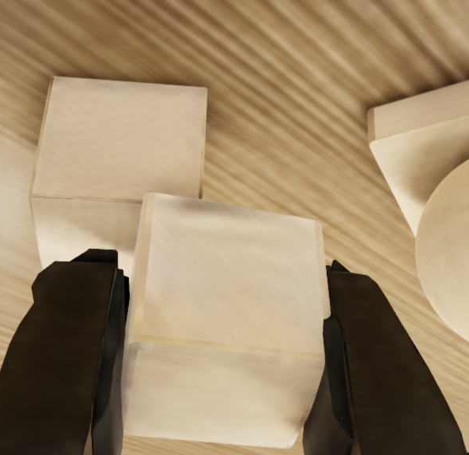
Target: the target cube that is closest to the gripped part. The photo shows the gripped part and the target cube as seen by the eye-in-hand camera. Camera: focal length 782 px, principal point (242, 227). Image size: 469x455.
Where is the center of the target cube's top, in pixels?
(117, 245)
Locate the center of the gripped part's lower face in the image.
(220, 259)
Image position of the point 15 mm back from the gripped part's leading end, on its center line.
(220, 329)
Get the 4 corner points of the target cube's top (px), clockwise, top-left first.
(26, 195), (202, 205), (192, 286), (42, 280)
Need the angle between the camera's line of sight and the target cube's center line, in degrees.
57 degrees
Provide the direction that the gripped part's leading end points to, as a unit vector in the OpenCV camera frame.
[-0.01, -0.75, 0.66]
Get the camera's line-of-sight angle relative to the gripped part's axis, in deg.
51 degrees
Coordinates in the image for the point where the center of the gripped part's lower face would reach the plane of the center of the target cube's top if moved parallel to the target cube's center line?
(221, 229)
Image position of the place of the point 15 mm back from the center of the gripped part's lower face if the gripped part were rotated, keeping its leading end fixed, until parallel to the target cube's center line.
(220, 334)
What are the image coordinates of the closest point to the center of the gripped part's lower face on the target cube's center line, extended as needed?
(114, 275)
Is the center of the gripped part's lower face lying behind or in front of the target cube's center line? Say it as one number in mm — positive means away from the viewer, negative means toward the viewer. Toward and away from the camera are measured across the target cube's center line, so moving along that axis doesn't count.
-7
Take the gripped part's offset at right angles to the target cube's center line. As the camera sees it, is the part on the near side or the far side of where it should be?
the near side
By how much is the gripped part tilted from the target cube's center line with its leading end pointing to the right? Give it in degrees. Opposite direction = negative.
1
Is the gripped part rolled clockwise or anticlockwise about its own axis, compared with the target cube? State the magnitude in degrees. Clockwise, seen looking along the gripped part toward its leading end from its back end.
clockwise, 7 degrees
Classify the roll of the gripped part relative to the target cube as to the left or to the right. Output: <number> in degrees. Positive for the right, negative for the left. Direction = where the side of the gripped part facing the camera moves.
7
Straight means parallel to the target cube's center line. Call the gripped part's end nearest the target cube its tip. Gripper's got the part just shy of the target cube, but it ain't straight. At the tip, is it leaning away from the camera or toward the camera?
Away
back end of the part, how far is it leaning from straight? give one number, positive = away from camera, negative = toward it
-7°
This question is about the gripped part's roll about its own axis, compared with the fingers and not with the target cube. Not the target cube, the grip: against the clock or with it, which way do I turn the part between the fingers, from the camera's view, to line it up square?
against
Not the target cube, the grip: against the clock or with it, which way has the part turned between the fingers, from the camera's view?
with
